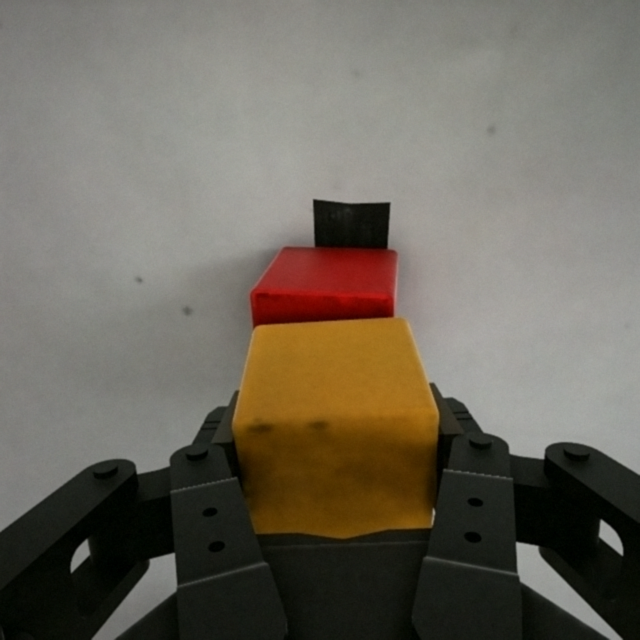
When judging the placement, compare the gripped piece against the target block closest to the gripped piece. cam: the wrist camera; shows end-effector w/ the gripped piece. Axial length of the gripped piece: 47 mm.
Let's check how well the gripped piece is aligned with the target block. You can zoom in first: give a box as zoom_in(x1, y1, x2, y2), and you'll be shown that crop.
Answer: zoom_in(170, 190, 520, 540)
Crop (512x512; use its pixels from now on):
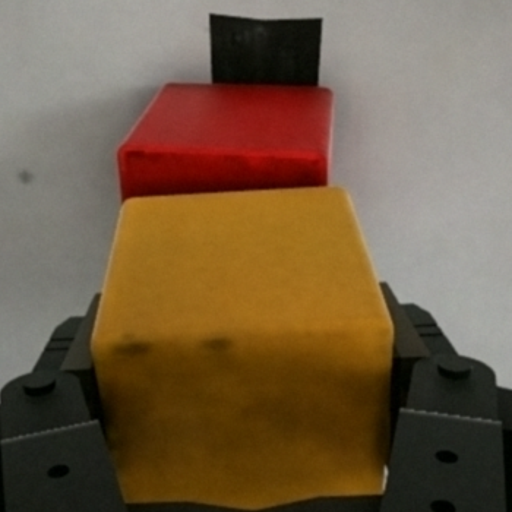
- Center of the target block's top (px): (220, 248)
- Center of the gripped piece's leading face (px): (239, 280)
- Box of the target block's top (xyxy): [114, 149, 326, 338]
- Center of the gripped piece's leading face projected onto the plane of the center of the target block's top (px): (242, 267)
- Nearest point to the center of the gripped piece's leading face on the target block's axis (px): (216, 261)
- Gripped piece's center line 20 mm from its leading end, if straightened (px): (225, 336)
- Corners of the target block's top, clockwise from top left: (114, 149), (326, 159), (319, 338), (131, 323)
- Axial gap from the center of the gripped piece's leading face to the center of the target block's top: 5.7 mm
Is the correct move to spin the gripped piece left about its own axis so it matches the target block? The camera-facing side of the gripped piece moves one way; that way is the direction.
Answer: No
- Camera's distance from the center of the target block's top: 16.8 cm
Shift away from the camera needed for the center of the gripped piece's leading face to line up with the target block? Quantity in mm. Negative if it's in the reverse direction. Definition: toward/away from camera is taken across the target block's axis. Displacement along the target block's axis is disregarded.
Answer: -3.3
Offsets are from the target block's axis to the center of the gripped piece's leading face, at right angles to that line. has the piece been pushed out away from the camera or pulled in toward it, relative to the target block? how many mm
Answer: pushed out away from the camera, 3.3 mm
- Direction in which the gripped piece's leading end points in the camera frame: [-0.01, -0.47, 0.88]
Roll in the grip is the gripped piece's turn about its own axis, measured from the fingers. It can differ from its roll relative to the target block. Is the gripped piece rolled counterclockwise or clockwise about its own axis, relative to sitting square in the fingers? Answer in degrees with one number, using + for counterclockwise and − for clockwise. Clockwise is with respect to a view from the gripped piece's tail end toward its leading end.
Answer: 1
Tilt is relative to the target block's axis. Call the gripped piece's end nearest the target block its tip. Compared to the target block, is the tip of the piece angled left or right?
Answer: Left.
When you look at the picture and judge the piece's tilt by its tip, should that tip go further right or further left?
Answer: The tip should go further right.
